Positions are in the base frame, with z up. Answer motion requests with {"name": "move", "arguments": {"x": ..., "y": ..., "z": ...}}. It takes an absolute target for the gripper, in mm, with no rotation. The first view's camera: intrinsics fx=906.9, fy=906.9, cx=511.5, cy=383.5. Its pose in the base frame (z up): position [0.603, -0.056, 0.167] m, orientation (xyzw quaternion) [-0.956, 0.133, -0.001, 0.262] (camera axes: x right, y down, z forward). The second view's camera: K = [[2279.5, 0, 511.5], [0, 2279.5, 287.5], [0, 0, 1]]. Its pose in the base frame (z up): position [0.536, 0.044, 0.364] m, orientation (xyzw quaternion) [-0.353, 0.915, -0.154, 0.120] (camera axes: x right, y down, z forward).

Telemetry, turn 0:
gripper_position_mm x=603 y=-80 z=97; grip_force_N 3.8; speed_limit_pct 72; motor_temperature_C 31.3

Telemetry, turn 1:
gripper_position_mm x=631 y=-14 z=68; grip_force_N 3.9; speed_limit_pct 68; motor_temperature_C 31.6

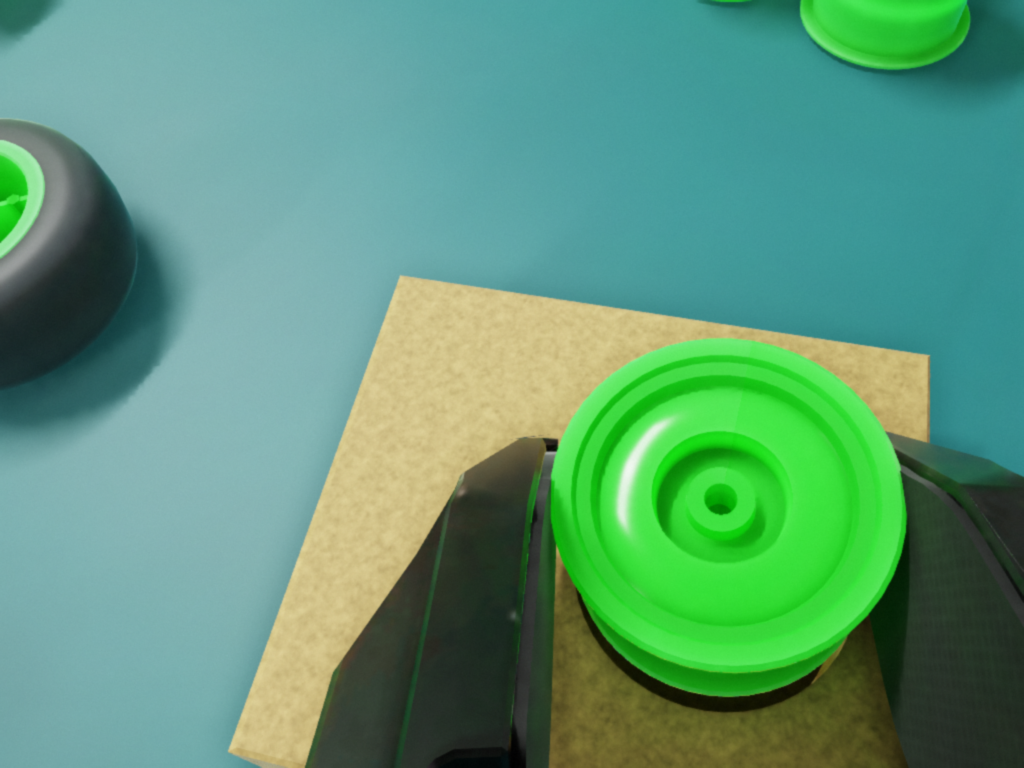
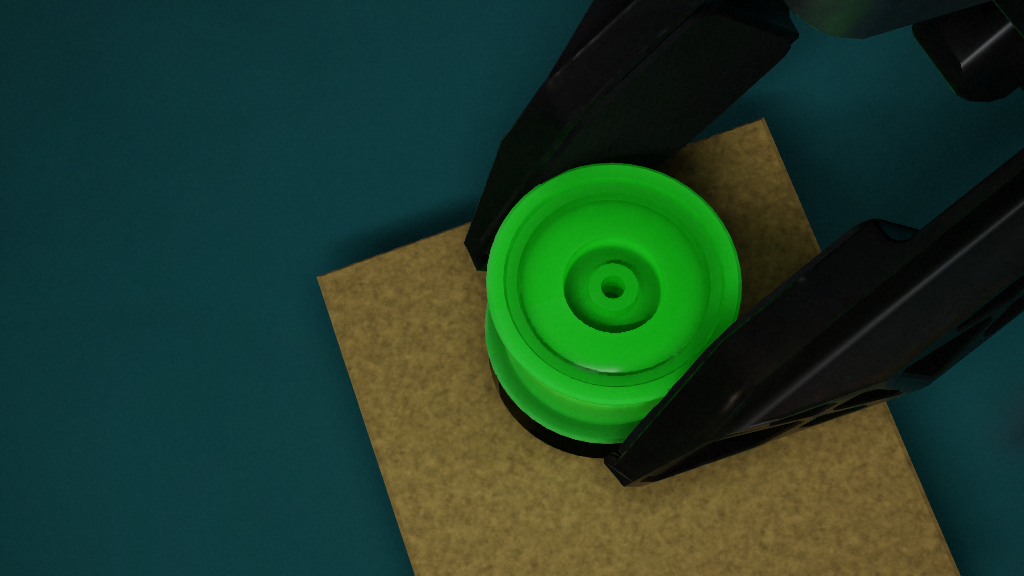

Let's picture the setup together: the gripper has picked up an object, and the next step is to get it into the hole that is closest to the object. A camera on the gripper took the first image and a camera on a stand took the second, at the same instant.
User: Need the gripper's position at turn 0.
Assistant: x=603 y=-80 z=97

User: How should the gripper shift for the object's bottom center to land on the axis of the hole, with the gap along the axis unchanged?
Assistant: {"name": "move", "arguments": {"x": 631, "y": -14, "z": 68}}

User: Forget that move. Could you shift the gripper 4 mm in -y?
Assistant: {"name": "move", "arguments": {"x": 631, "y": -18, "z": 68}}
